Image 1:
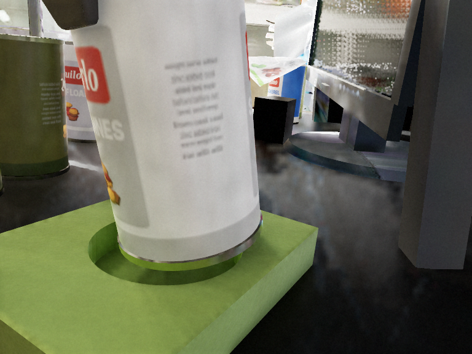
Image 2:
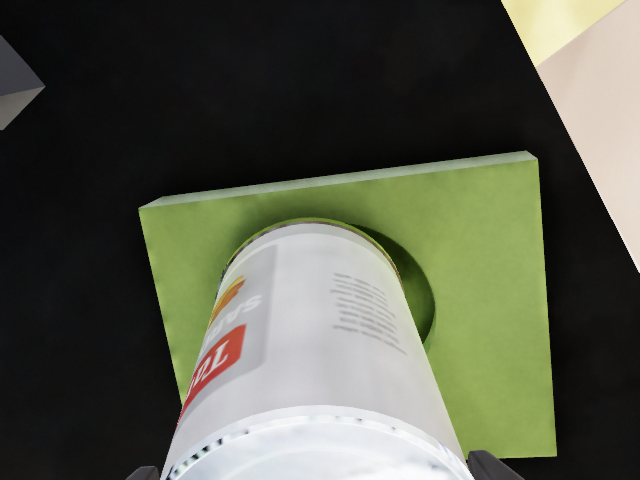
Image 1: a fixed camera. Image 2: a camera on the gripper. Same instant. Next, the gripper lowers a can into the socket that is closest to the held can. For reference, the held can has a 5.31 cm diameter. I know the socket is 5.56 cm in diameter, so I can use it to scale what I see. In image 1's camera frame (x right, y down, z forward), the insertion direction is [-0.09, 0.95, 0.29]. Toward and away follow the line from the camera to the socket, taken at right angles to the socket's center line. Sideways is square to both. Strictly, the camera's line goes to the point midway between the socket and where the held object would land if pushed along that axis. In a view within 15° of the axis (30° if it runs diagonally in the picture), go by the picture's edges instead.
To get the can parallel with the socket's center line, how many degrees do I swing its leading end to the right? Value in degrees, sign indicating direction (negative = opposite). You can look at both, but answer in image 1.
-11
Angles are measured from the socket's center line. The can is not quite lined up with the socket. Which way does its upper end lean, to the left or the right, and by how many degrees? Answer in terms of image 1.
To the left, 11°
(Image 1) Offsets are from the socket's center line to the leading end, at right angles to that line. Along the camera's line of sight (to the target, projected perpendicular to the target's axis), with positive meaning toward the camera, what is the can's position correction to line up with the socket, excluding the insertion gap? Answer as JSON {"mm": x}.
{"mm": 2}
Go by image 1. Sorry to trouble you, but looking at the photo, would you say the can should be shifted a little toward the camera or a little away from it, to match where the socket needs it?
toward
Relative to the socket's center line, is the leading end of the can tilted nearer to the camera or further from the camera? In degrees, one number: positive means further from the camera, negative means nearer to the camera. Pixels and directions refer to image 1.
4
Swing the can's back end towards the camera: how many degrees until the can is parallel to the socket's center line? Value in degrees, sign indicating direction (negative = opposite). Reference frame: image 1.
-4
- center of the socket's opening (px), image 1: (168, 242)
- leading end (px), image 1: (191, 227)
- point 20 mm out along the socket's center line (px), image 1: (170, 191)
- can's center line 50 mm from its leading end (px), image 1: (171, 93)
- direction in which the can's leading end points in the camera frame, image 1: [0.09, 0.92, 0.37]
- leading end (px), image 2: (310, 307)
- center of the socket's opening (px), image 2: (339, 315)
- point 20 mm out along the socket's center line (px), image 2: (329, 344)
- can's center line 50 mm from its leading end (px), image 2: (313, 413)
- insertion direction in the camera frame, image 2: [0.16, -0.26, 0.95]
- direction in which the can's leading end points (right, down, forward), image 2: [-0.03, -0.34, 0.94]
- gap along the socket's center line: 5 mm
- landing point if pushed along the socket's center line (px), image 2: (313, 300)
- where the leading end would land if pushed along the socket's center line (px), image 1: (191, 240)
